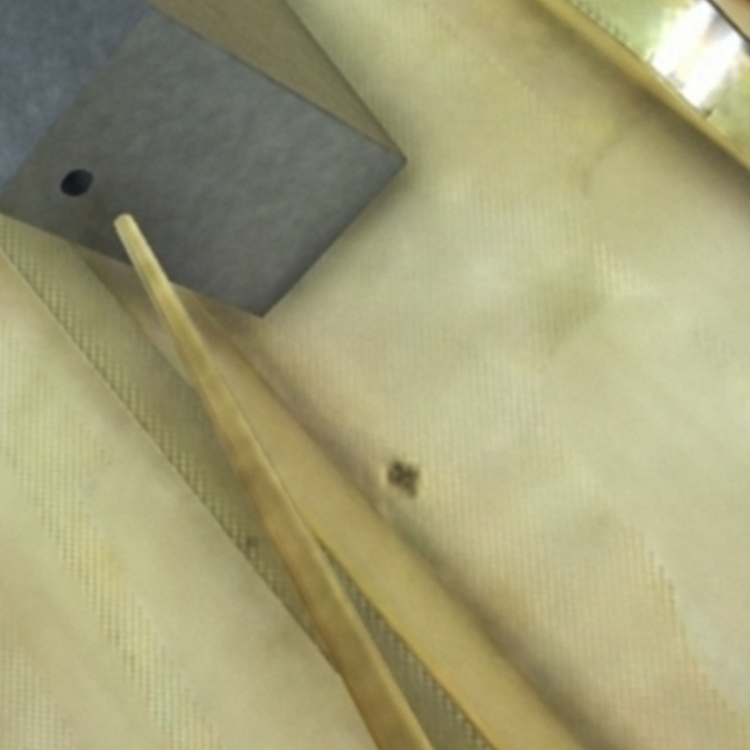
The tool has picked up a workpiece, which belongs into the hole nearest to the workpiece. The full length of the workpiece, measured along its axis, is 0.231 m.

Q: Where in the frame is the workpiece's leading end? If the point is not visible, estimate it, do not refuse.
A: (123, 221)
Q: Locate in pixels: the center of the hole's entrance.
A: (76, 182)
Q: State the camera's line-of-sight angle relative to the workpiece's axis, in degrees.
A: 49 degrees
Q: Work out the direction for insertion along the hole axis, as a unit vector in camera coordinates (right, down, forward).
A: [-0.49, -0.74, 0.45]
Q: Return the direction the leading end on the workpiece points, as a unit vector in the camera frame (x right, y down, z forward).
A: [-0.45, -0.77, 0.45]
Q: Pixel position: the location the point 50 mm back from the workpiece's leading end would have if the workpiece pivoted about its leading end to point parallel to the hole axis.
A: (268, 453)
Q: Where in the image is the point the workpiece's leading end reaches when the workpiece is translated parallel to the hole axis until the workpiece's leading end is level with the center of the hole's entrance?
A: (97, 179)
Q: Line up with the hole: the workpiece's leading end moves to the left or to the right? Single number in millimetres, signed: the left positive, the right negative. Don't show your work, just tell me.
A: 3.0
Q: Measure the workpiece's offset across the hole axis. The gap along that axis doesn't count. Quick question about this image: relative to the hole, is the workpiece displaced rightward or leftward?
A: It's displaced rightward.
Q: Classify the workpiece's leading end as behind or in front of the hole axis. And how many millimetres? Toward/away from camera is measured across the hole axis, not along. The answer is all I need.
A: Behind, 1.6 mm
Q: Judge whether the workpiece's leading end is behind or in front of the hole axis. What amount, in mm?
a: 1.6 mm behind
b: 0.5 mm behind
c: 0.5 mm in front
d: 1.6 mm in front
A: a
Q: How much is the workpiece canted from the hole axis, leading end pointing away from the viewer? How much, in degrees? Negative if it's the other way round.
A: 0
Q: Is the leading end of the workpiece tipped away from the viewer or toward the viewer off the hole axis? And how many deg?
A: 0 degrees
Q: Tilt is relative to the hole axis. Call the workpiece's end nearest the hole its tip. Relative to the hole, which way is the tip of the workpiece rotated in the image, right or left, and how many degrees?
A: Right, 3 degrees
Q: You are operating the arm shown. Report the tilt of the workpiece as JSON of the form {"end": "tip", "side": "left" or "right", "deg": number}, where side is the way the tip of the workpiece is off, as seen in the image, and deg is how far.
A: {"end": "tip", "side": "right", "deg": 3}
